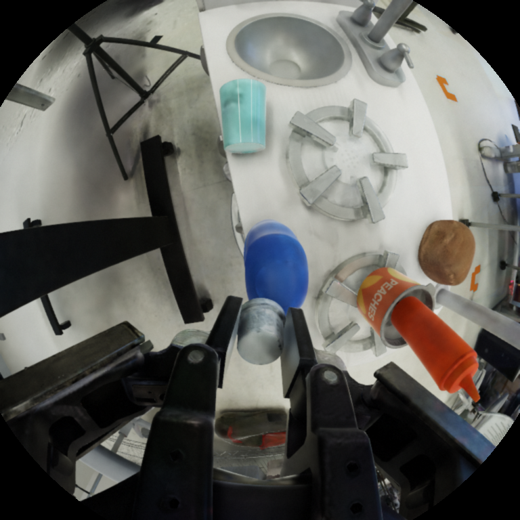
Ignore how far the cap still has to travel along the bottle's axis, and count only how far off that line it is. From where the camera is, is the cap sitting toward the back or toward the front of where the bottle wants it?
back
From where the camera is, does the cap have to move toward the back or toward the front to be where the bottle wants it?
front
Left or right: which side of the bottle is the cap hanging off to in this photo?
left
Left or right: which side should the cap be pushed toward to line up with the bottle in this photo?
right
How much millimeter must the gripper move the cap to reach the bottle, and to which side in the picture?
12 mm to the right
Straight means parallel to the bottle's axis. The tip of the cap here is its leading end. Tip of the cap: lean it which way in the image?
Left
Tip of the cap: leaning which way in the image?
Right
